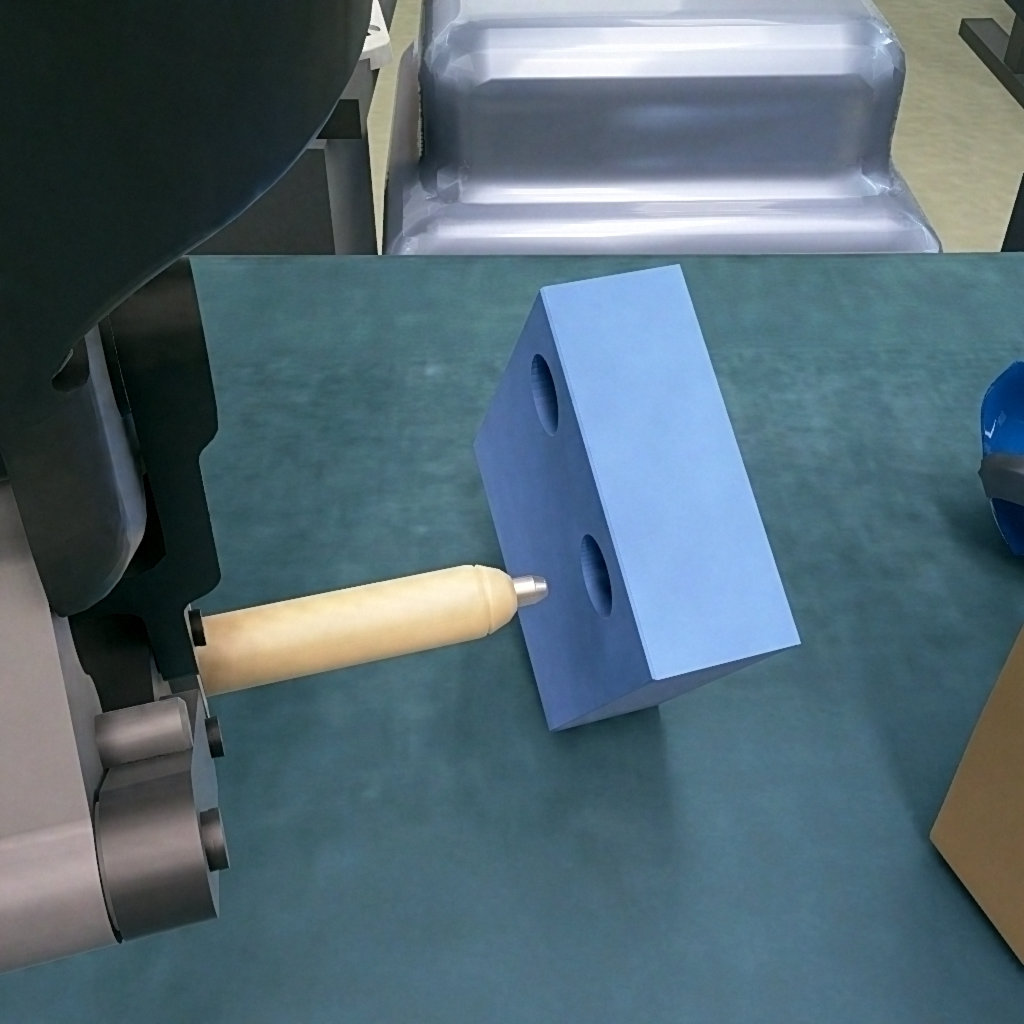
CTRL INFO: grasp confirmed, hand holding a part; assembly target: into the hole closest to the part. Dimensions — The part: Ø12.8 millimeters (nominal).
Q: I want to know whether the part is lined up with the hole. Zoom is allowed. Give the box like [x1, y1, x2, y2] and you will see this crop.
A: [290, 380, 700, 790]
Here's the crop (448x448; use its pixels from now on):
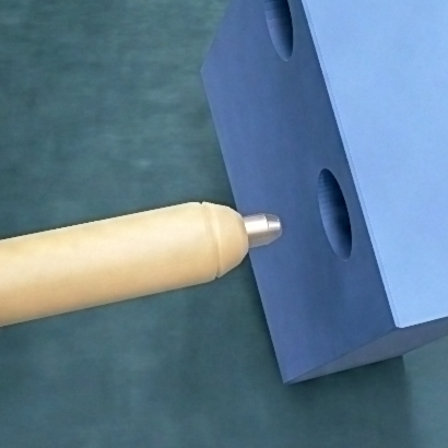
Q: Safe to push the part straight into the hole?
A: Yes. It's lined up and straight, so push it straight in.
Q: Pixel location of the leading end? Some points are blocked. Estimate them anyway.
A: (279, 225)
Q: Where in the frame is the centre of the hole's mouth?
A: (334, 214)
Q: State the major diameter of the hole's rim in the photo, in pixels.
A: 95 px
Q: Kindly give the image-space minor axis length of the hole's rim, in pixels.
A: 27 px
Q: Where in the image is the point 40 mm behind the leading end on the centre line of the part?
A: (30, 277)
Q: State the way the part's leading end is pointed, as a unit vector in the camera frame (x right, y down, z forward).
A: [0.95, -0.18, 0.24]
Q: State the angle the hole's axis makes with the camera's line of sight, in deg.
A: 73°
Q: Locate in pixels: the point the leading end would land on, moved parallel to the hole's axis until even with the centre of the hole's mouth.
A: (334, 212)
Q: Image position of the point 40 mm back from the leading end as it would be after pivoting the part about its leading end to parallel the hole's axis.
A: (31, 282)
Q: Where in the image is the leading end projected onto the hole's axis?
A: (279, 227)
